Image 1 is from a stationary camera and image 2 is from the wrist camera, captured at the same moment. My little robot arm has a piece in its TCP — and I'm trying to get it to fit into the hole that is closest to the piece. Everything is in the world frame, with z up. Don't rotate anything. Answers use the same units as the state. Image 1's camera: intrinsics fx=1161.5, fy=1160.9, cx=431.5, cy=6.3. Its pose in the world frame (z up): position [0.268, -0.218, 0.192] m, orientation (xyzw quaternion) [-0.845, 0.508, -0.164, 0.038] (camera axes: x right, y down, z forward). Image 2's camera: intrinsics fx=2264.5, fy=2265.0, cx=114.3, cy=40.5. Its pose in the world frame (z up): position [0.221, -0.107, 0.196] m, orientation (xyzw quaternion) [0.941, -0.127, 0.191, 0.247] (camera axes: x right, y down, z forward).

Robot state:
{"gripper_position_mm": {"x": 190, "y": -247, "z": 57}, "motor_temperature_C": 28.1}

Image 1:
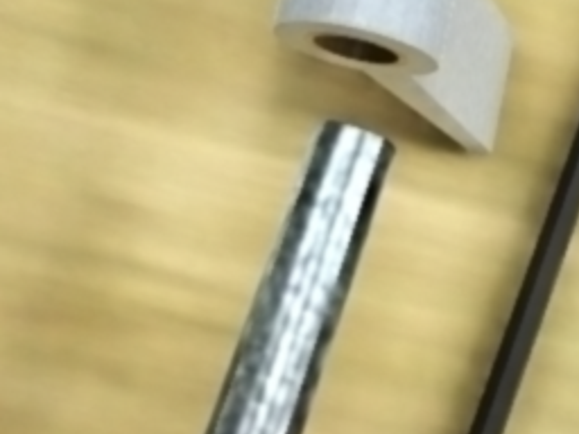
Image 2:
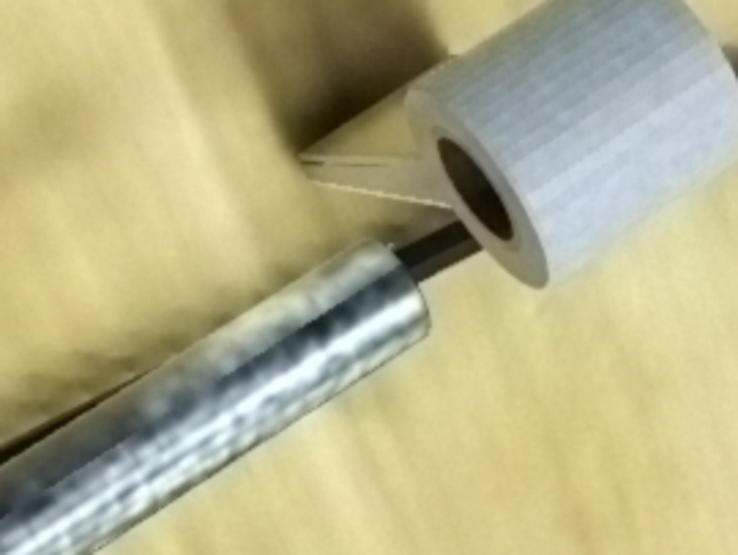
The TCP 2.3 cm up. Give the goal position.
{"x": 190, "y": -247, "z": 80}
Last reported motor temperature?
28.1 C
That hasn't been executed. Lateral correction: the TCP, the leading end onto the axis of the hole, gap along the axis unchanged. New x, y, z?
{"x": 189, "y": -245, "z": 55}
